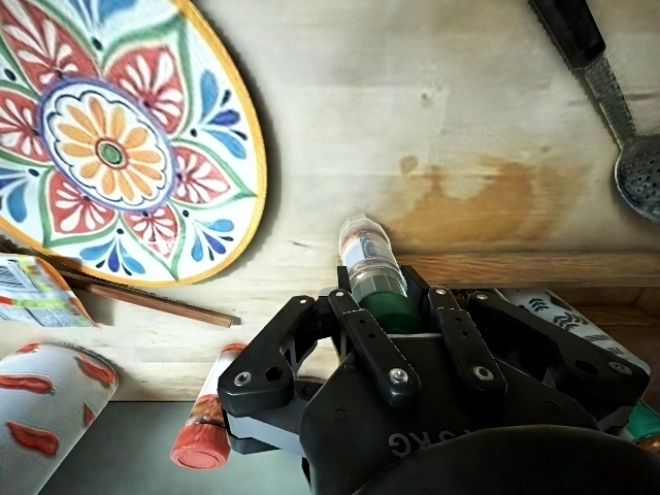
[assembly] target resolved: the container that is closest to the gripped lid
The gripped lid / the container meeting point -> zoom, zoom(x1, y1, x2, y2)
zoom(320, 250, 440, 370)
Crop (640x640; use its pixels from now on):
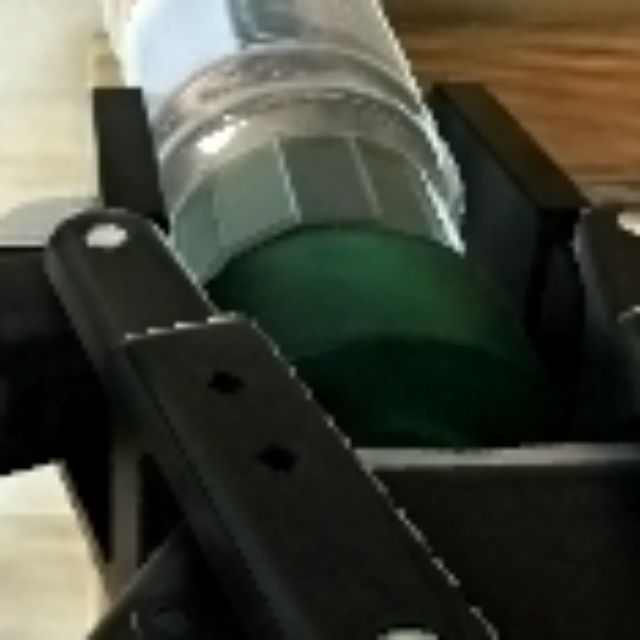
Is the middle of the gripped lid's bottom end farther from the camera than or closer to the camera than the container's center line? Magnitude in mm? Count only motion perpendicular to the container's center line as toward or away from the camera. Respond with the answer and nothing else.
Farther, 2 mm
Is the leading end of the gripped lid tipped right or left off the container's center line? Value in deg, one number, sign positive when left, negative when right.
-1
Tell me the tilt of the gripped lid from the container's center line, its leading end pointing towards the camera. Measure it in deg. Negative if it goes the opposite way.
1
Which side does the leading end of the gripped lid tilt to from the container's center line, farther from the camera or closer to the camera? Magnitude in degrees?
Closer, 1 degree
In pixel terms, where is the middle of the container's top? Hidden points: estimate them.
(329, 327)
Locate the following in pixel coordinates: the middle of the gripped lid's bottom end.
(337, 361)
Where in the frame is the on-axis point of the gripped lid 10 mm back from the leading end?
(356, 433)
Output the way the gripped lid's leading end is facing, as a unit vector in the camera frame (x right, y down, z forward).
[0.00, -0.50, 0.87]
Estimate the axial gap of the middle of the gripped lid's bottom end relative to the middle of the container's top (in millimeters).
3 mm
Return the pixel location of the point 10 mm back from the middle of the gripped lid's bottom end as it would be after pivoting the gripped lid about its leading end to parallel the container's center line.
(357, 433)
